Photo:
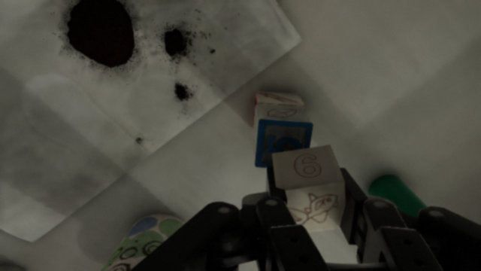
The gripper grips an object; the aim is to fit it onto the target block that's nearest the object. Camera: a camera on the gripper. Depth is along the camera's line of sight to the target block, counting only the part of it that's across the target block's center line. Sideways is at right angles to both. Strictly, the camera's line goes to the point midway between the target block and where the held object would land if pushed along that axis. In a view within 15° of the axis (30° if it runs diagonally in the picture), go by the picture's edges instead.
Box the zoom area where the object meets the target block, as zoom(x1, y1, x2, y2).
zoom(230, 90, 400, 260)
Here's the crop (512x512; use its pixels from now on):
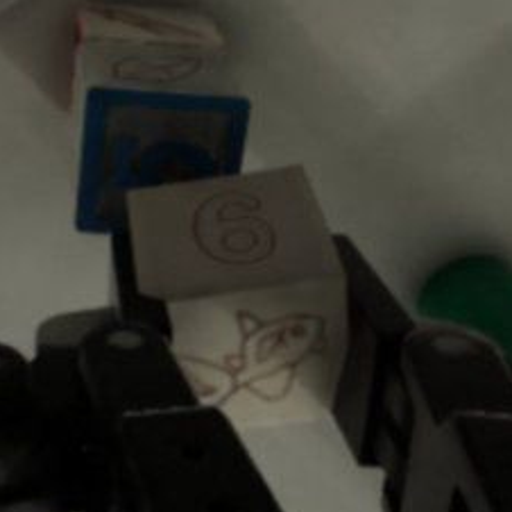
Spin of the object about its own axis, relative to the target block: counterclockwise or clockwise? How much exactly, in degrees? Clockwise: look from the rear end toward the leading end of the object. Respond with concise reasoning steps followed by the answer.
Across its leading end, its midline runs from (136, 255) to (304, 230)
Matched to the target block, that would run from (136, 237) to (302, 248)
So it's rolled about 15° counterclockwise
=> Counterclockwise, 15°
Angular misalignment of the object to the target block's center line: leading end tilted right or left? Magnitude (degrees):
Right, 4°
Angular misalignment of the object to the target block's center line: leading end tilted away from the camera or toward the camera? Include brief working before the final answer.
If it were straight, the object would be seen about 31° from end-on
It's seen about 39° from end-on
Its rear end leans 39 - 31 = 8° away from the camera, so its leading end points toward the camera
=> Toward
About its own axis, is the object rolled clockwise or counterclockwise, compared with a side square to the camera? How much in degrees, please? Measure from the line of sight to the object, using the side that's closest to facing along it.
Clockwise, 6°
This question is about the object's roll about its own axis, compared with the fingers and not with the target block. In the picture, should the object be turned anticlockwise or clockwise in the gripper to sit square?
clockwise
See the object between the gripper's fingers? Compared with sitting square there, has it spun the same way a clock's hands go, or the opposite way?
It has spun the opposite way to a clock's hands, by 12°.
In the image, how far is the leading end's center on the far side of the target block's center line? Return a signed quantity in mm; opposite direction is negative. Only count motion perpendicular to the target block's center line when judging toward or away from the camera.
13.2
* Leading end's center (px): (219, 242)
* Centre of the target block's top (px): (160, 167)
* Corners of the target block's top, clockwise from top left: (86, 86), (254, 98), (229, 243), (72, 233)
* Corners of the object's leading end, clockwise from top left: (125, 188), (300, 161), (308, 294), (147, 316)
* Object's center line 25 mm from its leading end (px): (244, 341)
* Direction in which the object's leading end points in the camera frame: [0.01, -0.52, 0.85]
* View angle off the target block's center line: 25°
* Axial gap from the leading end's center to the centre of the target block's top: 9.5 mm
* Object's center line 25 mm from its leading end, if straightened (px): (249, 321)
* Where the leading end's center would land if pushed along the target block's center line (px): (210, 218)
